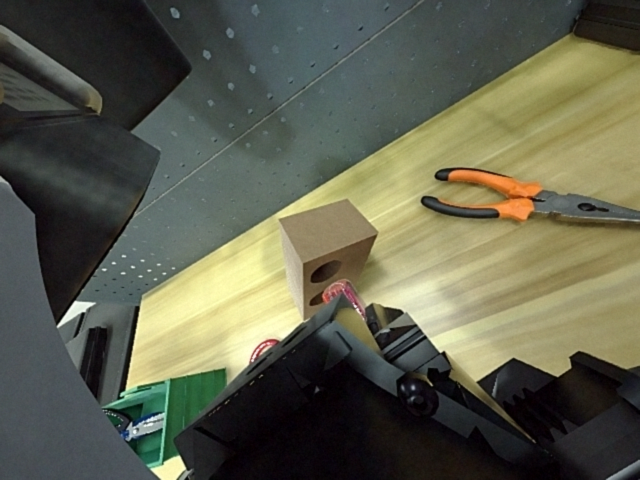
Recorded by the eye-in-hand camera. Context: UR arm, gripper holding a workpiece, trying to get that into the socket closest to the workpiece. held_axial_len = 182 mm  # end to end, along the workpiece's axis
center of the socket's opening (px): (326, 272)
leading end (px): (334, 287)
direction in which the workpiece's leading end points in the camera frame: [-0.47, -0.69, 0.56]
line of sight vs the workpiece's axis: 70 degrees
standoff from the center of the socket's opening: 14 mm
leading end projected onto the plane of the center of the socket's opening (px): (325, 271)
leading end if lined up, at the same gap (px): (335, 287)
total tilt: 0 degrees
